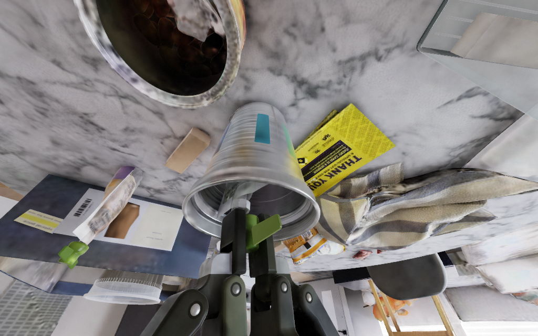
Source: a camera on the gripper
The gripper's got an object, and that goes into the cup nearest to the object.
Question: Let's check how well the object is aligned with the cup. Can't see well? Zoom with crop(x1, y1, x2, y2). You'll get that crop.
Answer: crop(90, 60, 350, 320)
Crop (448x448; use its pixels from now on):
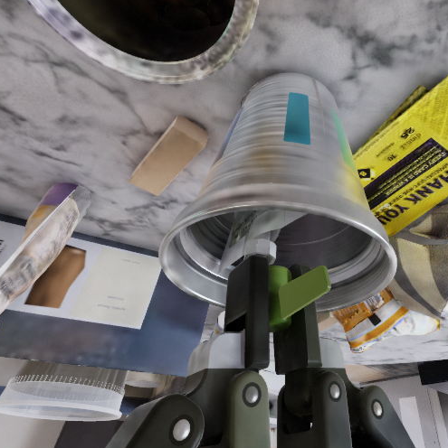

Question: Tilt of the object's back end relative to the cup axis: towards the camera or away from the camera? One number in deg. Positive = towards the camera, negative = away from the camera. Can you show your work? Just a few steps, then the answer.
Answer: If it were straight, the object would be seen about 63° from end-on
It's seen about 65° from end-on
Its back end leans 65 - 63 = 2° away from the camera, so its leading end points towards the camera
=> -2

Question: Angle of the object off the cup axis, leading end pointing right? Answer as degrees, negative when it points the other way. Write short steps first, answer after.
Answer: Leading end at (268, 272)
20 mm back along its center line: (273, 322)
If it were straight, that would be at (263, 322)
The difference has a component of 9.8 px right
At about 2.72 px/mm, that's 9.8 / 2.72 = 3.6 mm
Its back end leans asin(3.6 / 20) = 10° that way, so its leading end points left
=> -10

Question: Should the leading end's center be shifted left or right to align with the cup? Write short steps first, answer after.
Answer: Leading end at (268, 272), cup at (280, 274)
Gap along the axis ≈ 2.1 mm
Pushed straight in, it lands at (269, 267)
Its miss has a component of 11.5 px left
Scale that way ≈ 2.37 px/mm
Offset = 11.5 / 2.37 = 4.9 mm
=> right

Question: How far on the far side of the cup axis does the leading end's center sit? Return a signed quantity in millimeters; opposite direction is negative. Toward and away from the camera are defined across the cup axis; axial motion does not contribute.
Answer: -5.7

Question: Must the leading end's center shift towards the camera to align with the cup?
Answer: no

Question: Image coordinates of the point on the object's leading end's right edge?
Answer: (289, 270)

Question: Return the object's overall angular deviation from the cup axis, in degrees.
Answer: 11
